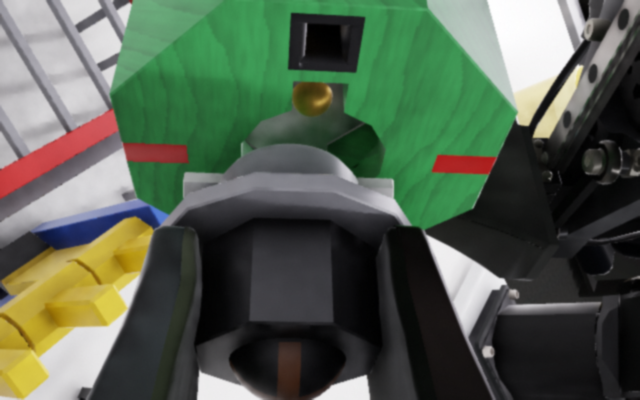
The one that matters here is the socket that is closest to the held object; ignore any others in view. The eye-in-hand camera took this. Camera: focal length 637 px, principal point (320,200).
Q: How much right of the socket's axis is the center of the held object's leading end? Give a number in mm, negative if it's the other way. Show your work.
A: Leading end at (289,182), socket at (313,158)
Gap along the axis ≈ 5.3 mm
Pushed straight in, it lands at (289,158)
Its miss has a component of 23.7 px left
Scale that way ≈ 5.63 px/mm
Offset = 23.7 / 5.63 = 4.2 mm
Answer: -4.2

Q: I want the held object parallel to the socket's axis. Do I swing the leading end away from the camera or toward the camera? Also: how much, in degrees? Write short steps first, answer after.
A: If it were straight, the held object would be seen about 52° from end-on
It's seen about 54° from end-on
Its rear end leans 54 - 52 = 2° away from the camera, so its leading end points toward the camera
Answer: away, 2°

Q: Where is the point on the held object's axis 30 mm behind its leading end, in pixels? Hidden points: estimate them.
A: (287,347)

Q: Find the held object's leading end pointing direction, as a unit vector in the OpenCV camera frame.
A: [-0.02, -0.82, 0.57]

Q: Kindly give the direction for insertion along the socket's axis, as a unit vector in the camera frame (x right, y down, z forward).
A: [-0.02, -0.81, 0.59]

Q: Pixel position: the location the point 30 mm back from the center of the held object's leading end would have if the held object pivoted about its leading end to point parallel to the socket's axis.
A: (286,345)
